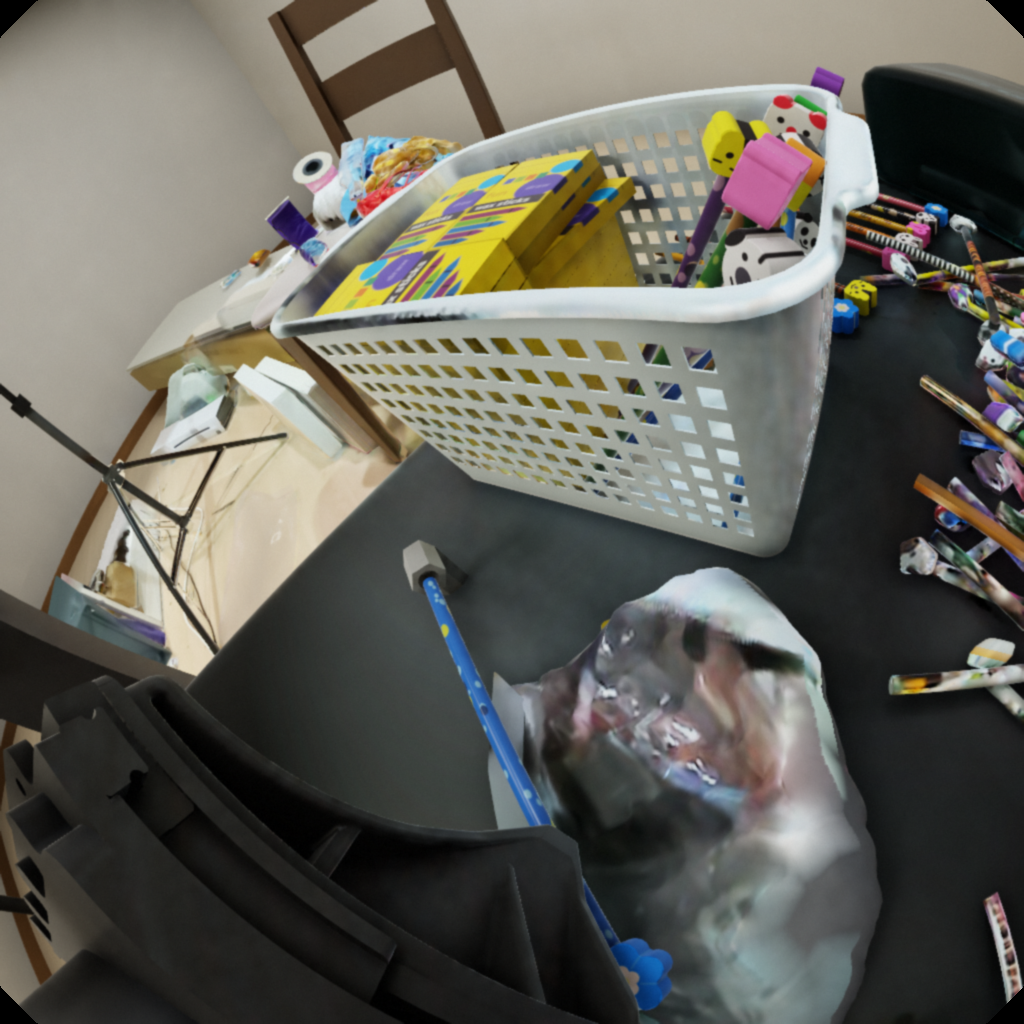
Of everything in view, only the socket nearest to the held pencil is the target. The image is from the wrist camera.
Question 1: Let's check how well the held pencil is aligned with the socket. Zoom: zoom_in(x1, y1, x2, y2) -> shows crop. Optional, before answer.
zoom_in(380, 550, 480, 650)
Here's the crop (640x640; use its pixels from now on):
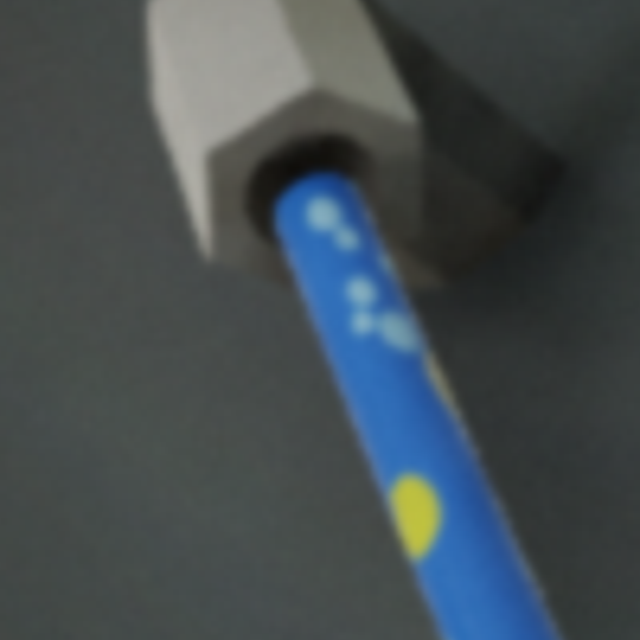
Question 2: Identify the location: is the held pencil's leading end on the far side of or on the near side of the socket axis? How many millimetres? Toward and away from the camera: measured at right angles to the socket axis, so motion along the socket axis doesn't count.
0.0 mm
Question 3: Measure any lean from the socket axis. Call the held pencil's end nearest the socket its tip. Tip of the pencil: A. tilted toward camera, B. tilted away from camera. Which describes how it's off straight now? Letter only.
A
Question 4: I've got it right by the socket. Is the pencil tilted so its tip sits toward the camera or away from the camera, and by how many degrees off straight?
Tip toward the camera, 6°
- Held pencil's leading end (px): (318, 209)
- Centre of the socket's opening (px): (315, 194)
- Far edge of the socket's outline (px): (338, 248)
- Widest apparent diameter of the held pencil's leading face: 91 px
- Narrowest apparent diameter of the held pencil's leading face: 70 px
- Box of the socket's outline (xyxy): [245, 133, 383, 253]
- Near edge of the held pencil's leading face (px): (304, 176)
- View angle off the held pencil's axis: 40°
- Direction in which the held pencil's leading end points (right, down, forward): [-0.38, -0.48, 0.79]
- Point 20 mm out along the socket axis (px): (377, 340)
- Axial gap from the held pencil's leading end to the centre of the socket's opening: 2.1 mm
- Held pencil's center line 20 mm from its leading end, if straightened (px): (381, 357)
